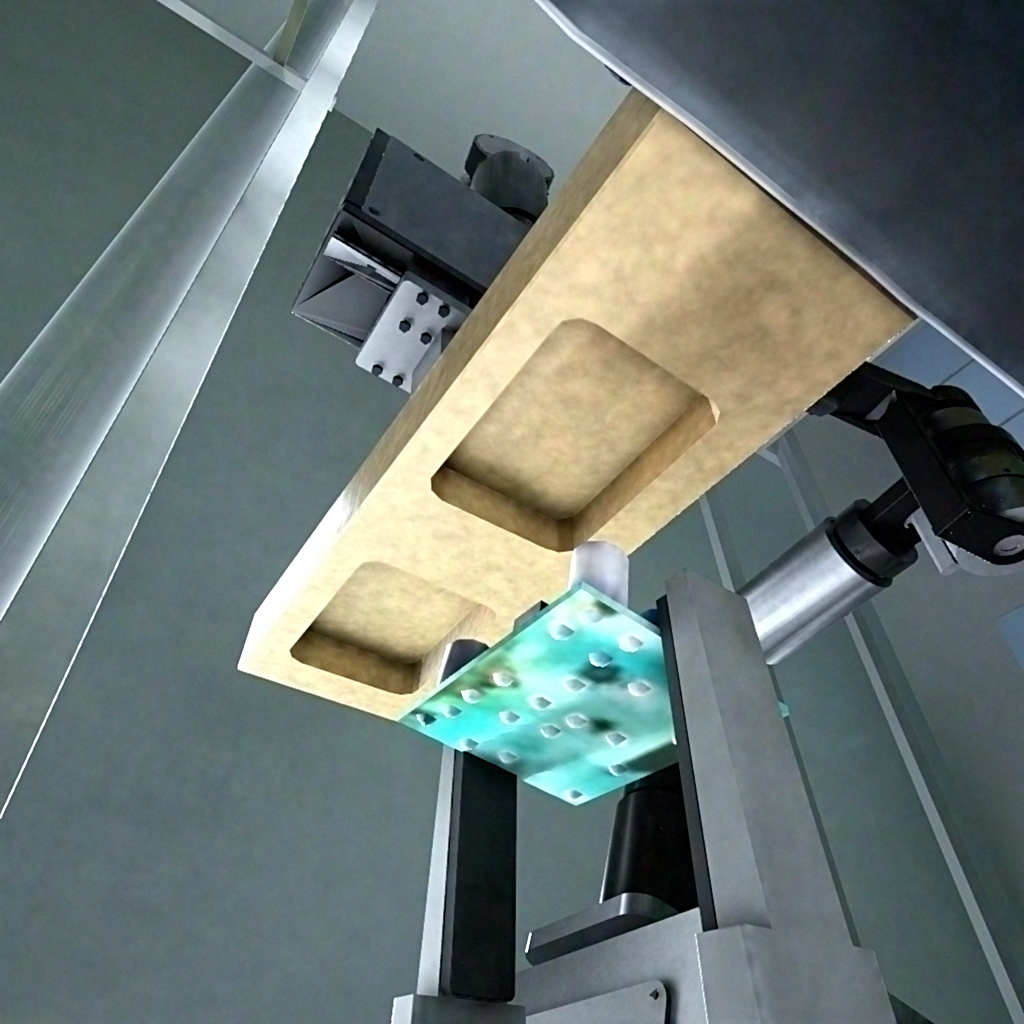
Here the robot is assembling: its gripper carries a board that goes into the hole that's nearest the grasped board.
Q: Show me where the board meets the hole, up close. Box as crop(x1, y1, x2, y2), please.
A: crop(220, 130, 810, 720)
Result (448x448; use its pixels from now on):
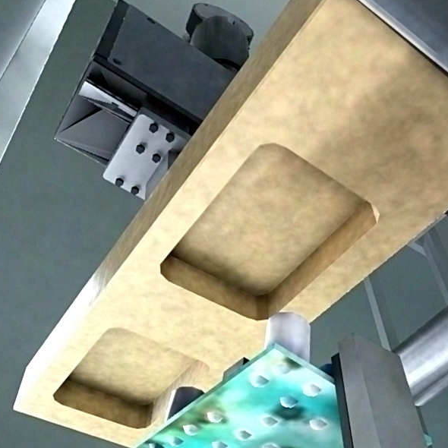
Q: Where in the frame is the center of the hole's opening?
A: [264, 245]
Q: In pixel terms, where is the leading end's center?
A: [274, 386]
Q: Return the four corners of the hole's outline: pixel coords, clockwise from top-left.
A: [266, 134], [389, 214], [262, 326], [152, 273]
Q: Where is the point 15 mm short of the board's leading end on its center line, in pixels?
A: [270, 440]
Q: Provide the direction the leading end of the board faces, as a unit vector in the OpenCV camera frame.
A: [0.14, -0.69, 0.71]
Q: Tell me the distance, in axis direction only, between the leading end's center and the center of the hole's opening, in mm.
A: 31.7 mm
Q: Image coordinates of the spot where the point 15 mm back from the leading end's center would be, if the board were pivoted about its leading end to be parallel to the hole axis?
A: [278, 442]
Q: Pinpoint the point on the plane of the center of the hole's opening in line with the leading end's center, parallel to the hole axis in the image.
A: [268, 294]
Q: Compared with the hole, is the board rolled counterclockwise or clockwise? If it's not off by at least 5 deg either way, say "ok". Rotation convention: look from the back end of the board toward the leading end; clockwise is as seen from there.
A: ok
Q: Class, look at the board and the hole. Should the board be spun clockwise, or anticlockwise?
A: anticlockwise
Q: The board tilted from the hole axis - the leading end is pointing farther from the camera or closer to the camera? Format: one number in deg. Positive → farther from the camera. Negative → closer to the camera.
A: 2
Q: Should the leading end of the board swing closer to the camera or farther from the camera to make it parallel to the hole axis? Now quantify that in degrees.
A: closer, 2 deg
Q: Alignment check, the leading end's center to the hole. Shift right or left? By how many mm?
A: left, 0.2 mm
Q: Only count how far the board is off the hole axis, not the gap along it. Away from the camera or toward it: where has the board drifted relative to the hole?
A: Away from it
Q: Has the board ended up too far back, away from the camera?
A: Yes
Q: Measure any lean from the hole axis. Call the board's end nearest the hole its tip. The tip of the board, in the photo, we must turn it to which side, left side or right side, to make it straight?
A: left
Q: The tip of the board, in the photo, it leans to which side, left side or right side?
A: right
